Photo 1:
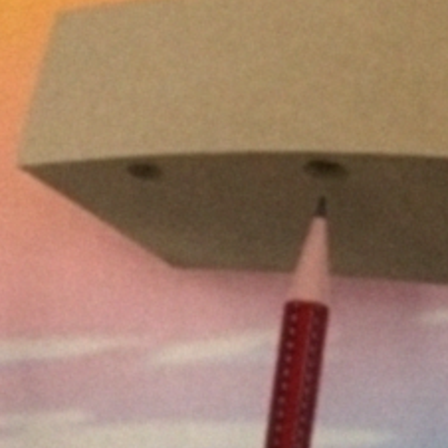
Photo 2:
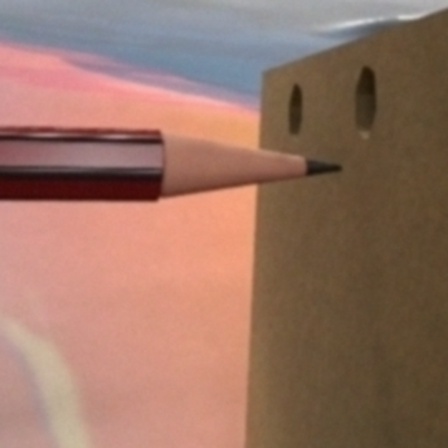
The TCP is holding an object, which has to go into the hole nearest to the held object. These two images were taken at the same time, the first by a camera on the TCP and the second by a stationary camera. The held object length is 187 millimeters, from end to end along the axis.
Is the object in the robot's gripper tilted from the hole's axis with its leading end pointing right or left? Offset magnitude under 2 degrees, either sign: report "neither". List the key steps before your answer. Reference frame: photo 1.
Leading end at (323, 197)
30 mm back along its center line: (297, 372)
If it were straight, that would be at (297, 371)
The difference has a component of 0.8 px right
At about 6.31 px/mm, that's 0.8 / 6.31 = 0.1 mm
Its back end leans asin(0.1 / 30) = 0° that way
Final answer: neither
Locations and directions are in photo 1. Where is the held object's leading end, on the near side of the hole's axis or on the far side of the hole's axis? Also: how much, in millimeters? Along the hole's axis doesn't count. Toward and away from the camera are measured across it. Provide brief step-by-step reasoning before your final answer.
Photo 1: leading end at (323, 197), hole at (325, 170)
Photo 2: leading end at (341, 168), hole at (365, 101)
Let g be the gap along the axis, d the offset away from photo 1's camera, and s the offset to the right in photo 1
s ≈ 0.2 mm
In photo 1 it looks 4.5 mm out along the axis: 0.92 g + 0.4 d = 4.5
In photo 2 it looks 7.1 mm across the axis (down is positive): 0.97 d + 0.24 s = 7.1
Solving: g = 1.7 mm, d = 7.3 mm
Final answer: far side, 7.3 mm
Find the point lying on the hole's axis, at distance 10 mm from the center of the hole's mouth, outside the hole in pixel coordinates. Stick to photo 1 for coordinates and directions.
(316, 228)
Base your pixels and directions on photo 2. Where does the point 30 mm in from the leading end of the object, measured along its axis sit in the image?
(43, 163)
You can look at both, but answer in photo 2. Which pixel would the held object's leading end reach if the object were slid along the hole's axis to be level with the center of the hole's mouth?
(357, 168)
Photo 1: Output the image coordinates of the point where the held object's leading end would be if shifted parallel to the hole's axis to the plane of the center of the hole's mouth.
(324, 187)
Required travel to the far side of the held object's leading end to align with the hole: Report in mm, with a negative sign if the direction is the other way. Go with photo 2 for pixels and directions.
-1.8
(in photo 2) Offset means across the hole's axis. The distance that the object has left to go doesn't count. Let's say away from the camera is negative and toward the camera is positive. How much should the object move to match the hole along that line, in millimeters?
+1.8 mm
